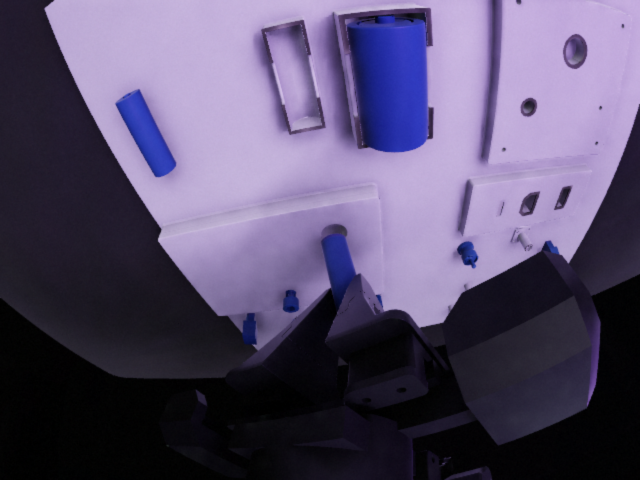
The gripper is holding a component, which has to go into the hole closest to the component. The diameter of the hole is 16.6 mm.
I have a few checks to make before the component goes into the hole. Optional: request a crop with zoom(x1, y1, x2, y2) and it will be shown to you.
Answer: zoom(280, 210, 380, 310)
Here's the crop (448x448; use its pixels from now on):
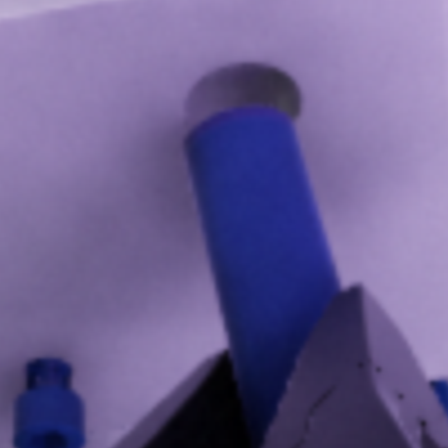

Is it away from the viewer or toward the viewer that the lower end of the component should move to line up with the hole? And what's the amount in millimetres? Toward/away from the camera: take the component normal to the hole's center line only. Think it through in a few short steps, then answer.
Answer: Leading end at (238, 137), hole at (243, 106)
Gap along the axis ≈ 7.8 mm
Pushed straight in, it lands at (233, 97)
Its miss has a component of 10.7 px toward the viewer
Scale that way ≈ 4.92 px/mm
Offset = 10.7 / 4.92 = 2.2 mm
So: away, 2.2 mm

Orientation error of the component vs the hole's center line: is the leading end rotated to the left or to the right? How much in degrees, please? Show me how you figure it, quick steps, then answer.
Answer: Leading end at (238, 137)
30 mm back along its center line: (288, 329)
If it were straight, that would be at (259, 312)
The difference has a component of 26.1 px to the right
At about 7.96 px/mm, that's 26.1 / 7.96 = 3.3 mm
Its back end leans asin(3.3 / 30) = 6° that way, so its leading end points to the left
So: left, 6 deg

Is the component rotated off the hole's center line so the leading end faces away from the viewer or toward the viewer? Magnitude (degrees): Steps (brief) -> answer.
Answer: Leading end at (238, 137)
30 mm back along its center line: (288, 329)
If it were straight, that would be at (259, 312)
The difference has a component of 24.3 px away from the viewer
At about 4.59 px/mm, that's 24.3 / 4.59 = 5.3 mm
Its back end leans asin(5.3 / 30) = 10° that way, so its leading end points toward the viewer
So: toward, 10 deg
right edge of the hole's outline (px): (301, 99)
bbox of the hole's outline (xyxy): [185, 64, 301, 146]
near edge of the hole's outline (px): (237, 64)
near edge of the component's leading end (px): (234, 104)
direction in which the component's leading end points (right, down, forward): [-0.19, -0.81, 0.55]
